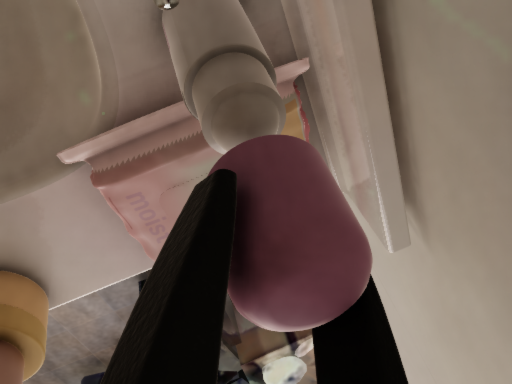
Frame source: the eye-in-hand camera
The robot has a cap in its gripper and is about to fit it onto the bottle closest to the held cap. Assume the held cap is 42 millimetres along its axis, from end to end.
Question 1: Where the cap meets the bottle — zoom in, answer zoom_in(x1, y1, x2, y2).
zoom_in(170, 90, 400, 320)
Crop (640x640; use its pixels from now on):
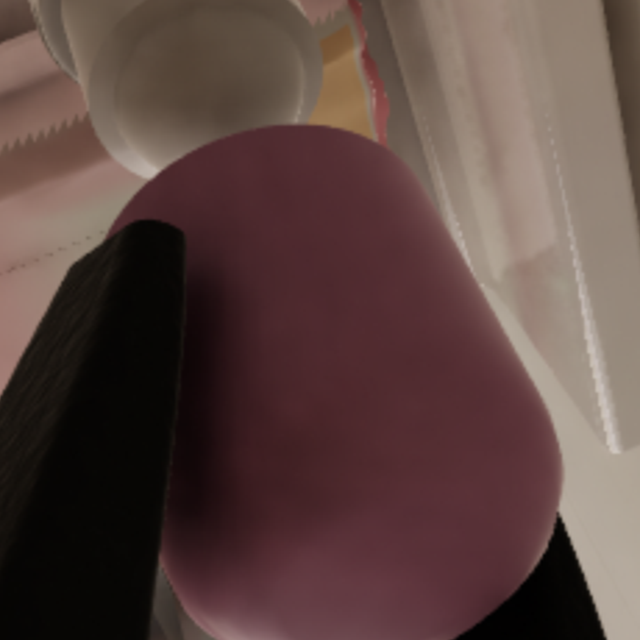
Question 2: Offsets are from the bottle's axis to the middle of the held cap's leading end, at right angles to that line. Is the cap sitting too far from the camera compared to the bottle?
No
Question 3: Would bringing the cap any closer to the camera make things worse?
Yes
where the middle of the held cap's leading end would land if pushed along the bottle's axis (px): x=207, y=121
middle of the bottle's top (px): x=227, y=137
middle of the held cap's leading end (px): x=266, y=272
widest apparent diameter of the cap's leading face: 355 px
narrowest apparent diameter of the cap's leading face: 265 px
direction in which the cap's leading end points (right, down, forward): [-0.24, -0.62, 0.75]
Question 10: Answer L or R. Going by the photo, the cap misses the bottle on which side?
L
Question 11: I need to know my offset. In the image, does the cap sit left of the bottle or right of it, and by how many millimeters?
Left of it, 2 mm
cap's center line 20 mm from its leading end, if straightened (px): x=319, y=405
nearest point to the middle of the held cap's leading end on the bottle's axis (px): x=289, y=287
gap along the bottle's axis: 29 mm
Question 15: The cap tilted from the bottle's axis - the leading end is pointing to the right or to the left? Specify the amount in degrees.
0 degrees
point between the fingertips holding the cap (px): x=315, y=373
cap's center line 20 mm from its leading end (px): x=320, y=404
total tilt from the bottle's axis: 1 degree
